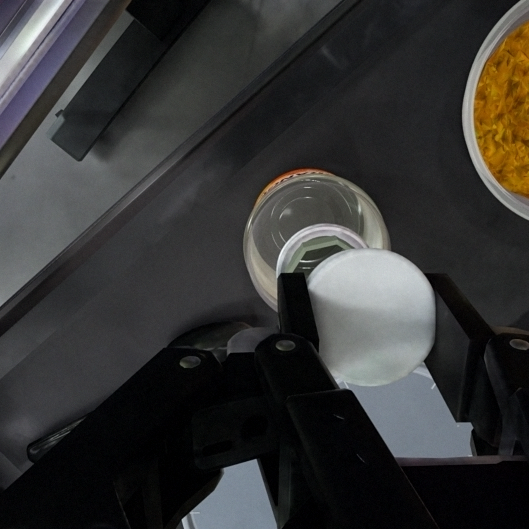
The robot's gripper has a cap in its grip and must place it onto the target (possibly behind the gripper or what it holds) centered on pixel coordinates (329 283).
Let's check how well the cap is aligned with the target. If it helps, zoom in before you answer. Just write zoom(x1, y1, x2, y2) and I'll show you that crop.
zoom(250, 190, 480, 420)
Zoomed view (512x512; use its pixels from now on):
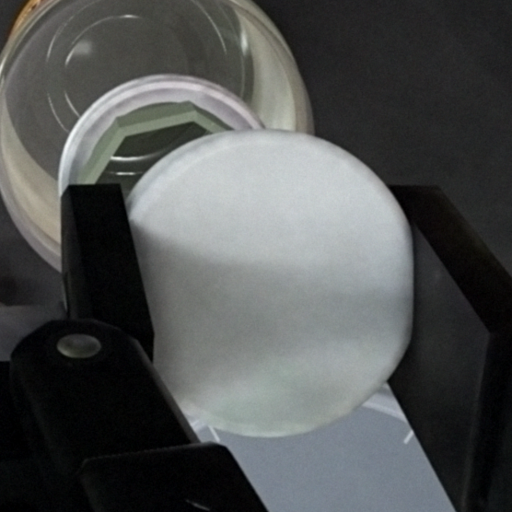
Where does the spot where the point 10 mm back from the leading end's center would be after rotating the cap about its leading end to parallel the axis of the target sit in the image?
(261, 297)
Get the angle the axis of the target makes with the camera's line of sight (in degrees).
14
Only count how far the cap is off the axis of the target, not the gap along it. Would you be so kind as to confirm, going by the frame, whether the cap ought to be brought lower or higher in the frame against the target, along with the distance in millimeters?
Lower, 0.6 mm
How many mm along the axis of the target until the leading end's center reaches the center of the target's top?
Hard to tell from nearly end-on: roughly 30 to 51 mm. A side view would help.
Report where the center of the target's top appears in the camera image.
(176, 208)
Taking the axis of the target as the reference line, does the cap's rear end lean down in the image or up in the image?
up
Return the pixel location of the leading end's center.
(248, 273)
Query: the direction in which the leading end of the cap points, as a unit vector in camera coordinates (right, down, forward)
[-0.01, 0.02, 1.00]
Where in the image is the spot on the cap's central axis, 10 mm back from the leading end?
(263, 279)
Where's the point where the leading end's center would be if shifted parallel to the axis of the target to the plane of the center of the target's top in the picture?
(212, 204)
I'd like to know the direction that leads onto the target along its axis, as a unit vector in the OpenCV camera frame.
[0.01, -0.20, 0.98]
